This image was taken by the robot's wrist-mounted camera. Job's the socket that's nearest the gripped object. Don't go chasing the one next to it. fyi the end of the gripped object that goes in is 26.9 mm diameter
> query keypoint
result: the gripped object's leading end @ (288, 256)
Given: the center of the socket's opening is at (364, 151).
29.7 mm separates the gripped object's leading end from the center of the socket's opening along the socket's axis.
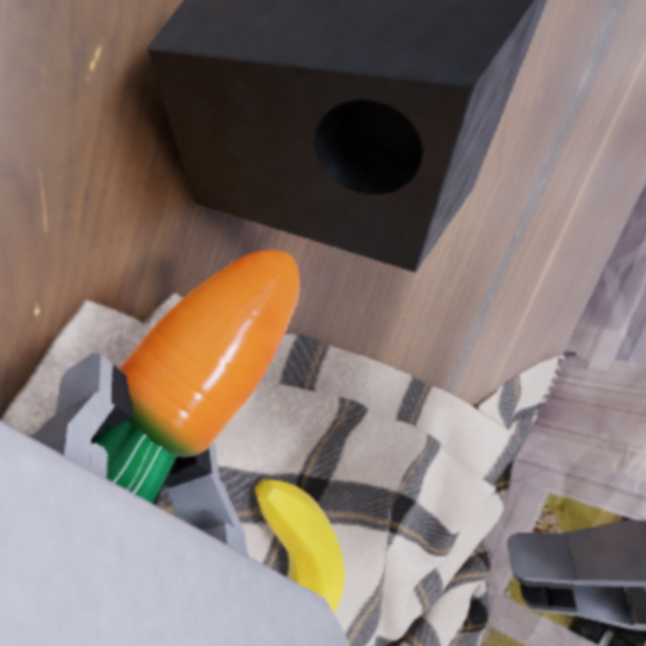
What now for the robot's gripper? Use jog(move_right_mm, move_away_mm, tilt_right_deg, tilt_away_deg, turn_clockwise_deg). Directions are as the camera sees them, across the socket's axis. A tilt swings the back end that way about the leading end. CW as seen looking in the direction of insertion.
jog(0.4, -14.9, 4, -11, 0)
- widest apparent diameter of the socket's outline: 110 px
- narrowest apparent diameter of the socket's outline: 92 px
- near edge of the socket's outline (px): (395, 108)
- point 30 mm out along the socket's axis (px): (306, 232)
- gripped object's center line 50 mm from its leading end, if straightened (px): (198, 383)
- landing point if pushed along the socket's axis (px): (340, 183)
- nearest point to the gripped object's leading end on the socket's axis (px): (307, 232)
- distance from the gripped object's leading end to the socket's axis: 15 mm
